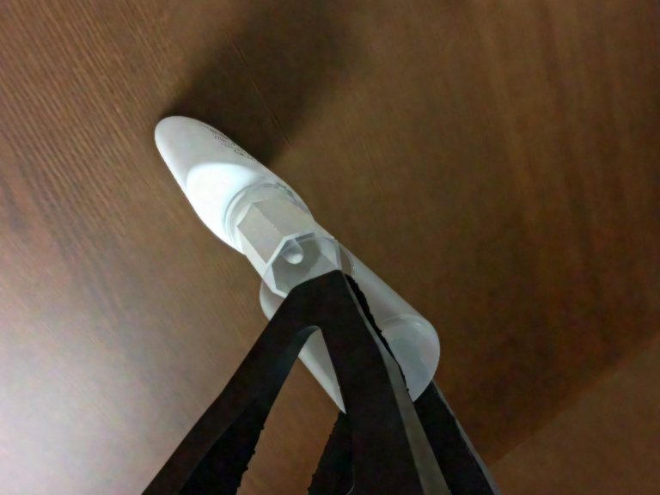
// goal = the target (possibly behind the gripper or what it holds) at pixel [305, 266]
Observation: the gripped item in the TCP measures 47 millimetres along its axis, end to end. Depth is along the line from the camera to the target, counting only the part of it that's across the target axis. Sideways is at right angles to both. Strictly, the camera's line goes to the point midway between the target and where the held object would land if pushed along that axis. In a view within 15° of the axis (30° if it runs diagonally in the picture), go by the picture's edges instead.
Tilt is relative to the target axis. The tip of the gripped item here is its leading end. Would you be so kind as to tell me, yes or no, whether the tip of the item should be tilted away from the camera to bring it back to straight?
Yes

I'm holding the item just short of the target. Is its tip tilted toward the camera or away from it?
Toward the camera.

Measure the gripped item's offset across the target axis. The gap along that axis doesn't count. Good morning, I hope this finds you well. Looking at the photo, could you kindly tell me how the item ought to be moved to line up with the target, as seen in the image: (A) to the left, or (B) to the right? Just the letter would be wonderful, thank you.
B
